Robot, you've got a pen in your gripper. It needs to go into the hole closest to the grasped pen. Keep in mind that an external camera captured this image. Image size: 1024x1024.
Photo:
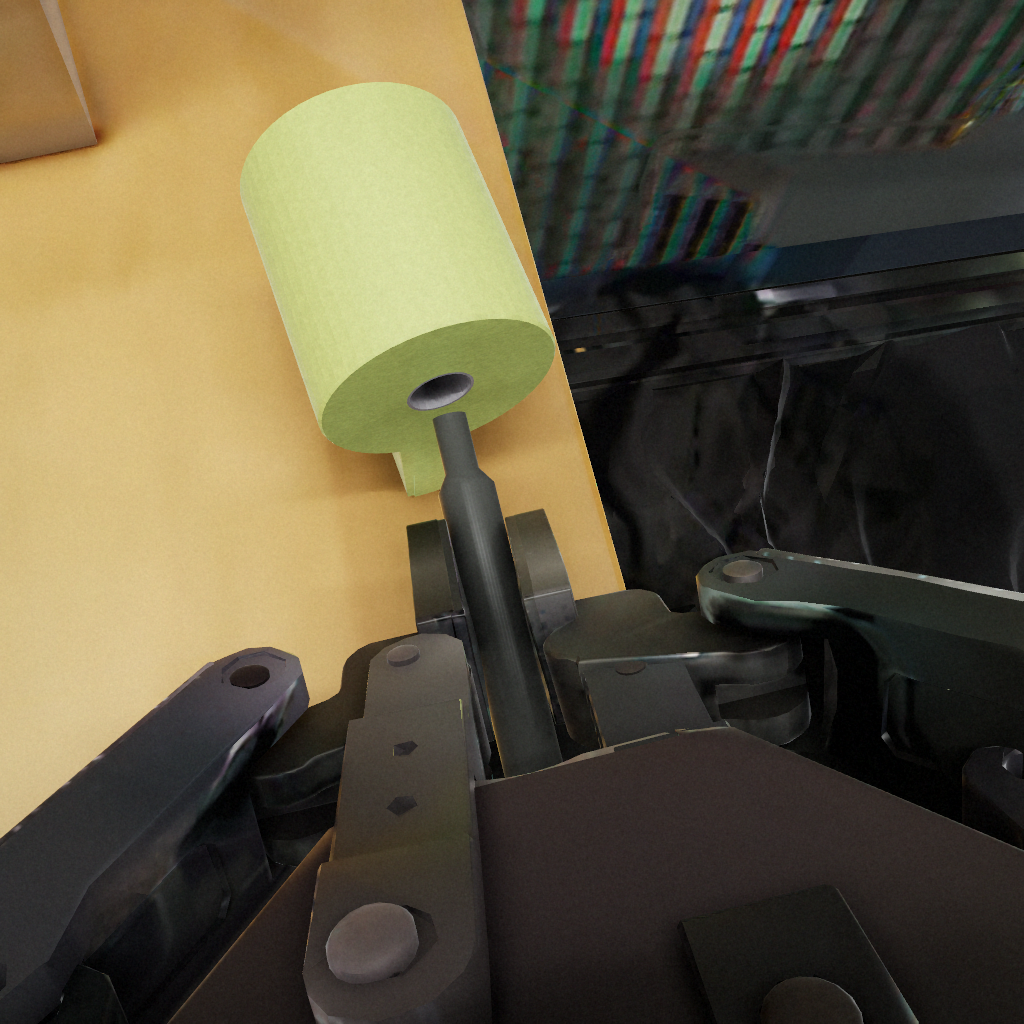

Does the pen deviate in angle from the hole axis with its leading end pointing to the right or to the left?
right
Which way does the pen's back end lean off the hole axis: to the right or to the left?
left
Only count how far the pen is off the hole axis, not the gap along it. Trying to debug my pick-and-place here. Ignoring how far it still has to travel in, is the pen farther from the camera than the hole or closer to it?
Closer
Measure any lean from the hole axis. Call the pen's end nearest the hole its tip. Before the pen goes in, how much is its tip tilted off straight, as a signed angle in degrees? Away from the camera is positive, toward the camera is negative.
-11°
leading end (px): [448, 416]
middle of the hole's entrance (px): [440, 391]
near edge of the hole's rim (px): [435, 378]
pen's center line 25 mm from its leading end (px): [482, 556]
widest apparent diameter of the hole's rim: 65 px
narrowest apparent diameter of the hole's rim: 28 px
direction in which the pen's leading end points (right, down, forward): [-0.24, -0.96, 0.12]
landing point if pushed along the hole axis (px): [438, 391]
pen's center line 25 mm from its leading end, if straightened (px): [499, 545]
